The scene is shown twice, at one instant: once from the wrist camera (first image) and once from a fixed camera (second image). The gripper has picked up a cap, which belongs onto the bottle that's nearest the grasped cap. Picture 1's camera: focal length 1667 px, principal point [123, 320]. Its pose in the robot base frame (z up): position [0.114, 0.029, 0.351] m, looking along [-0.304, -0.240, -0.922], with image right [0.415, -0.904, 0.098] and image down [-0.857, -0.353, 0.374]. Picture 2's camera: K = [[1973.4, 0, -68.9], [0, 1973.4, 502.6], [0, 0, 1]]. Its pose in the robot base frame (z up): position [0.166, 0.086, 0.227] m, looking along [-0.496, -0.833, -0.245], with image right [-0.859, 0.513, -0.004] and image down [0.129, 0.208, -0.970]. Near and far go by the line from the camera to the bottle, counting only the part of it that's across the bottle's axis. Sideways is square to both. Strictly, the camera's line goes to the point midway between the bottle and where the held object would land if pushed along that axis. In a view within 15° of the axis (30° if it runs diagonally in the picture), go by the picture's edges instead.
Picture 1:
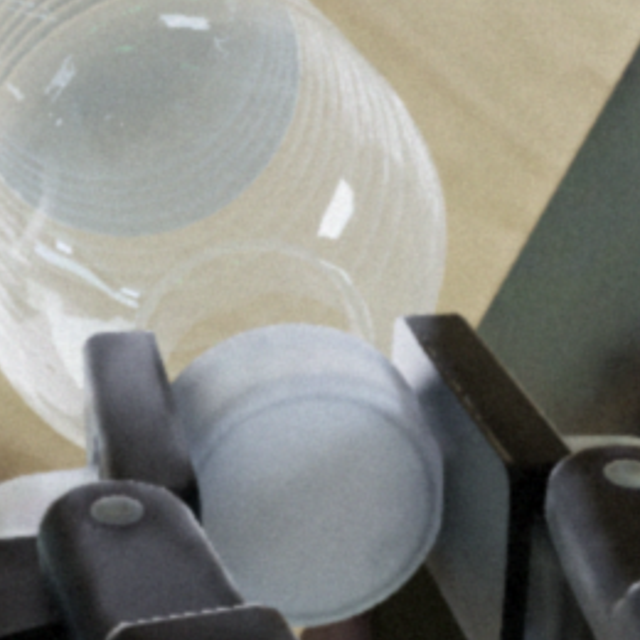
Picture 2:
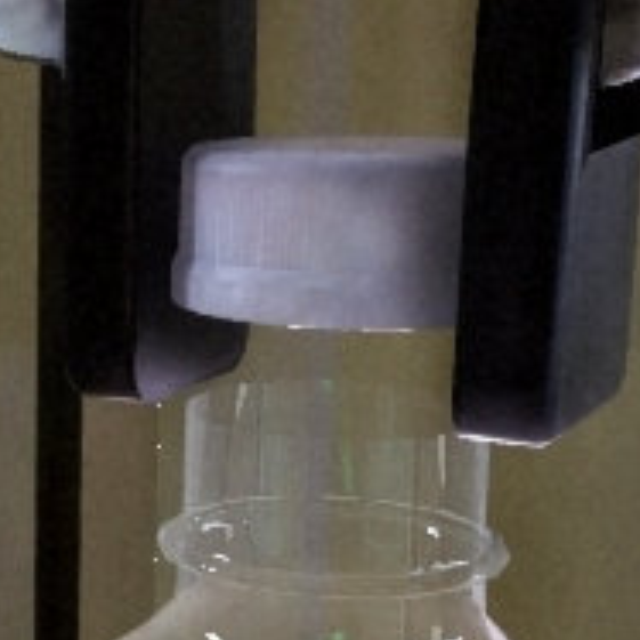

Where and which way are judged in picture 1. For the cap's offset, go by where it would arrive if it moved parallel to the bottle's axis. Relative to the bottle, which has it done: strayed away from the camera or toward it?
away
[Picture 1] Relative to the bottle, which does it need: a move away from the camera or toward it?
toward
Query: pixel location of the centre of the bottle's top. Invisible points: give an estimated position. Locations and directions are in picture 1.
[252, 361]
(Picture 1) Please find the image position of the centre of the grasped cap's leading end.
[283, 453]
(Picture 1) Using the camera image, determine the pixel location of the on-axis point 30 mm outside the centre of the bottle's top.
[307, 489]
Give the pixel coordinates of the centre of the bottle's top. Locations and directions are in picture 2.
[331, 528]
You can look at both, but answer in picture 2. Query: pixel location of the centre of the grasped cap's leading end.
[351, 301]
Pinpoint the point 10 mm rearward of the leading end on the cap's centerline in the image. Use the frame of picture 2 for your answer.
[358, 173]
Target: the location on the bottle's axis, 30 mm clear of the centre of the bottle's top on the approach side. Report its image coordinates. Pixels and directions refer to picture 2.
[349, 148]
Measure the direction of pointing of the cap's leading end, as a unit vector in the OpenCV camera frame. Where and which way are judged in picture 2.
[0.01, 0.97, 0.25]
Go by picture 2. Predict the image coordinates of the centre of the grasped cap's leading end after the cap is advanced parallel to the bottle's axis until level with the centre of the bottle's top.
[341, 522]
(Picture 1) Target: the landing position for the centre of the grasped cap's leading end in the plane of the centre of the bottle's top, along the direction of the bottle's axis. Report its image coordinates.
[253, 380]
